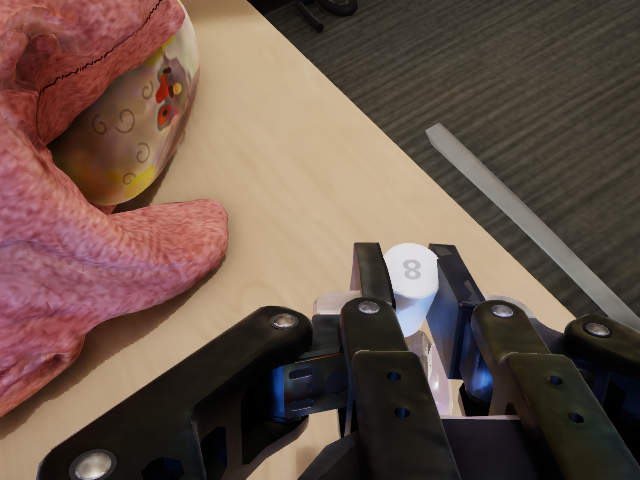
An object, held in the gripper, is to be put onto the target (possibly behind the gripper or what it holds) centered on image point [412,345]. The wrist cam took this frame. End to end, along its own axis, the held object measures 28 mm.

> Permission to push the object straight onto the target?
No. Swing the object's upper end 12 degrees left and 5 degrees away from the camera, pivoting on its bottom. Move the object 4 mm right and 3 mm away from the camera. Then push it straight on.

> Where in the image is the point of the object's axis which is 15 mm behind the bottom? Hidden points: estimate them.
x=404, y=289

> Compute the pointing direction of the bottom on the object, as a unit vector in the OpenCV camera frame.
[-0.04, 0.51, 0.86]

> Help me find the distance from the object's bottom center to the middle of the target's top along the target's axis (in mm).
32 mm

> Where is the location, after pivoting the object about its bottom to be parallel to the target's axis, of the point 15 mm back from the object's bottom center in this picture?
x=393, y=286

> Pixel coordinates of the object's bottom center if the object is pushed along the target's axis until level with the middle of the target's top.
x=401, y=353
